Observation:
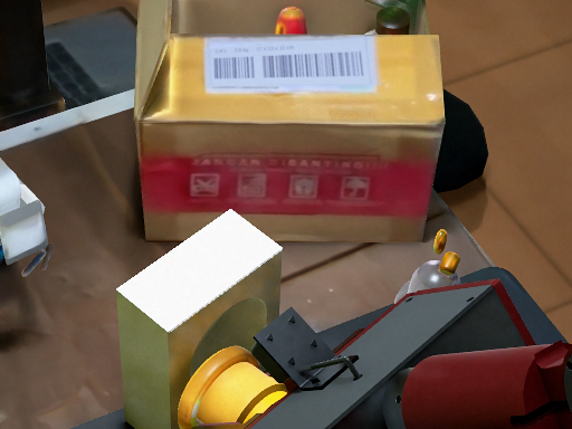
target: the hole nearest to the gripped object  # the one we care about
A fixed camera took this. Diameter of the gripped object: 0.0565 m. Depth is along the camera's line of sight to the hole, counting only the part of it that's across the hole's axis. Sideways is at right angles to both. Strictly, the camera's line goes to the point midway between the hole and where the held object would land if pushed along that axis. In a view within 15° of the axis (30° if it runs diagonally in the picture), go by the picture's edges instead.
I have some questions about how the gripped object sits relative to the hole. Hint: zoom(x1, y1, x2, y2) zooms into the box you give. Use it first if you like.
zoom(70, 179, 320, 429)
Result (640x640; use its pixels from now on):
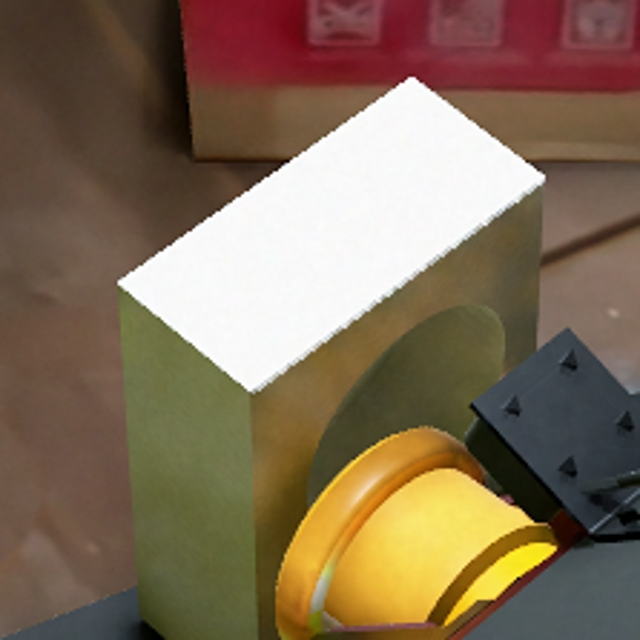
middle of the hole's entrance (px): (407, 418)

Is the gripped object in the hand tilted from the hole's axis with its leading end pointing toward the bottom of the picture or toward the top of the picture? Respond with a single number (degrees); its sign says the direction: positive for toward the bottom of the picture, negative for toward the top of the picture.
3
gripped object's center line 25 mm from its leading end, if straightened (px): (446, 605)
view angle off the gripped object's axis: 62°
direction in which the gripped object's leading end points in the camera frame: [-0.73, -0.47, 0.49]

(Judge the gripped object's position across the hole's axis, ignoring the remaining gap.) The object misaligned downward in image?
Yes

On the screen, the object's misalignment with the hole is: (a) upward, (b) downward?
(b) downward
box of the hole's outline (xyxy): [307, 304, 504, 531]
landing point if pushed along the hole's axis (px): (334, 513)

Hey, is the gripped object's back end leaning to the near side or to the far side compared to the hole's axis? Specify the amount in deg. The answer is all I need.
near side, 2°

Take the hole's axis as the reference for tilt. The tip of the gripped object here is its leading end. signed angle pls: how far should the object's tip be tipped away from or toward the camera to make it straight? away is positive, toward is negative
-2°
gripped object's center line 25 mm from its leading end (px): (448, 598)
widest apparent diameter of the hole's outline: 275 px
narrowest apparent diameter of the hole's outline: 123 px
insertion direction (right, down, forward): [-0.71, -0.53, 0.46]
